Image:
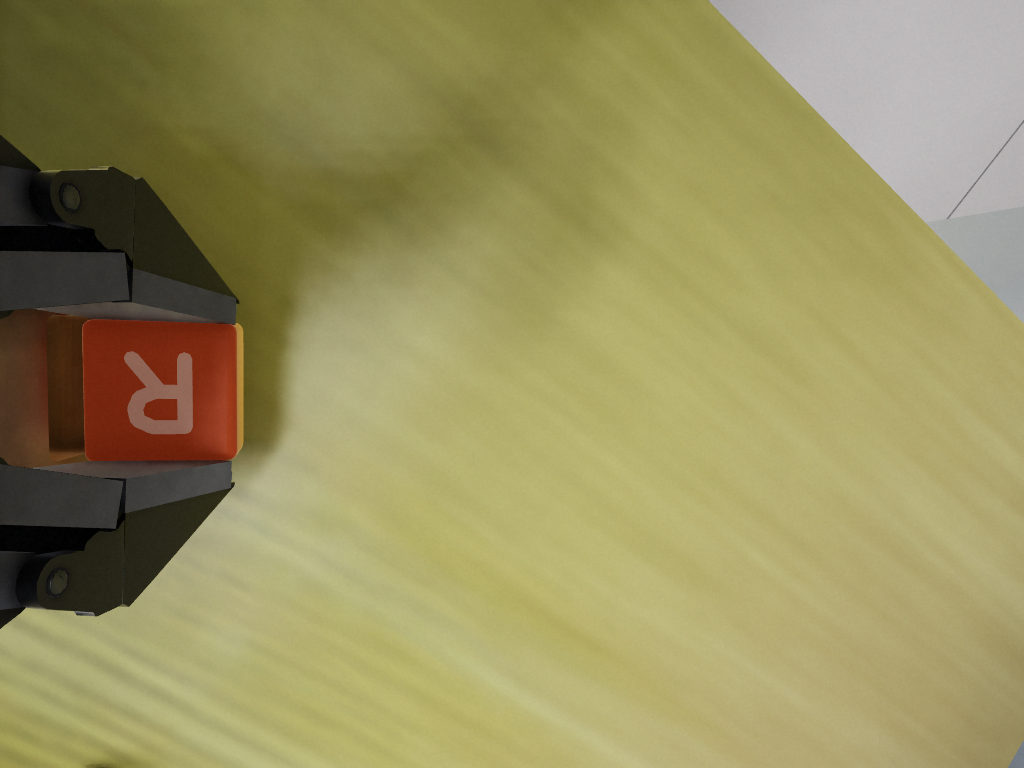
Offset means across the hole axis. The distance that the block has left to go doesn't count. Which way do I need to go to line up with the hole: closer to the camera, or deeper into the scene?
Deeper into the scene.
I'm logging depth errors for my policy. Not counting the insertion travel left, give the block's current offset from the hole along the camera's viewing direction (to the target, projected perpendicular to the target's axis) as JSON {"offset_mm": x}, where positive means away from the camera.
{"offset_mm": -3.3}
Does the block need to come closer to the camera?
No.
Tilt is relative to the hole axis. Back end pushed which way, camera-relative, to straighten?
Toward the camera.
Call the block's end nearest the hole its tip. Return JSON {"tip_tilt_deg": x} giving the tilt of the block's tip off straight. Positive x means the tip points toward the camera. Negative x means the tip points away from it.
{"tip_tilt_deg": 15}
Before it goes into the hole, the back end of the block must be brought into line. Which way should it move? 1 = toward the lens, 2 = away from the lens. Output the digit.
1
